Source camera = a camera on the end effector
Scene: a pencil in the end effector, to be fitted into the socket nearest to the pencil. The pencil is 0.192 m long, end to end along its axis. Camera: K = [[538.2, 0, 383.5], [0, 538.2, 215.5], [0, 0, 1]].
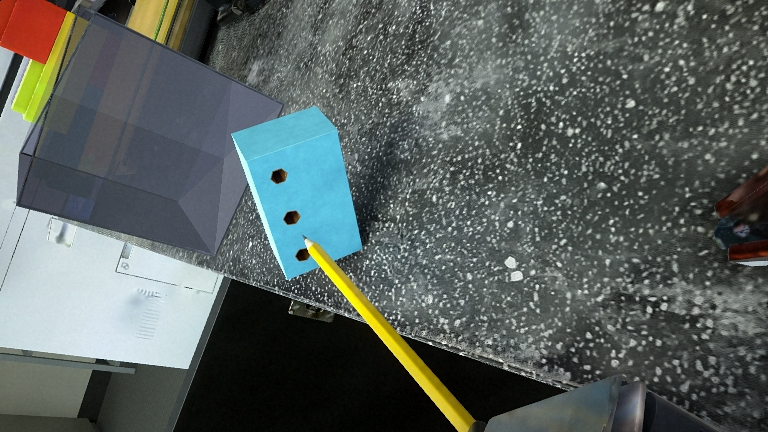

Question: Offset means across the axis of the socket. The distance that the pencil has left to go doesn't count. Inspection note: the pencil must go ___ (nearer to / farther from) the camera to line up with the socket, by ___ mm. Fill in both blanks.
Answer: Nearer to, 3.7 mm
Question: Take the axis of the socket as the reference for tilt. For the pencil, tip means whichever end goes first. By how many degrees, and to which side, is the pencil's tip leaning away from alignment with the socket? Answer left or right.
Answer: 7 degrees, left
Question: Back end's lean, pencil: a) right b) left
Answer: a
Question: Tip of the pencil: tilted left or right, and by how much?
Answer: Left by 7°
